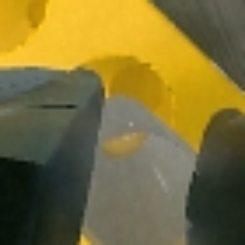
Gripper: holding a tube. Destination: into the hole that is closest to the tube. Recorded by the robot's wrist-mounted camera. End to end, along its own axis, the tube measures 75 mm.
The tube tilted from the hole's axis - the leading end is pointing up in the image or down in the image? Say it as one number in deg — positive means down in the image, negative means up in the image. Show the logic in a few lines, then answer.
Leading end at [118, 126]
50 mm back along its center line: [128, 159]
If it were straight, that would be at [88, 168]
The difference has a component of 9.7 px up in the image
At about 8.49 px/mm, that's 9.7 / 8.49 = 1.1 mm
Its tail end leans asin(1.1 / 50) = 1° that way, so its leading end points down in the image
Final answer: +1
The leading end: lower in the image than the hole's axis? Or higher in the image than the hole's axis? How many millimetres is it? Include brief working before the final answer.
Leading end at [118, 126], hole at [115, 115]
Gap along the axis ≈ 3.1 mm
Pushed straight in, it lands at [120, 124]
Its miss has a component of 9.4 px down in the image
Scale that way ≈ 5.43 px/mm
Offset = 9.4 / 5.43 = 1.7 mm
Final answer: lower, 1.7 mm
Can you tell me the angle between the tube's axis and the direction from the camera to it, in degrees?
5°
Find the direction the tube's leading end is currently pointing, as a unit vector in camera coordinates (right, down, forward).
[-0.04, -0.10, 0.99]
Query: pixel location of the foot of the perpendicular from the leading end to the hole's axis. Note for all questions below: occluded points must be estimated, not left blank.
[113, 116]
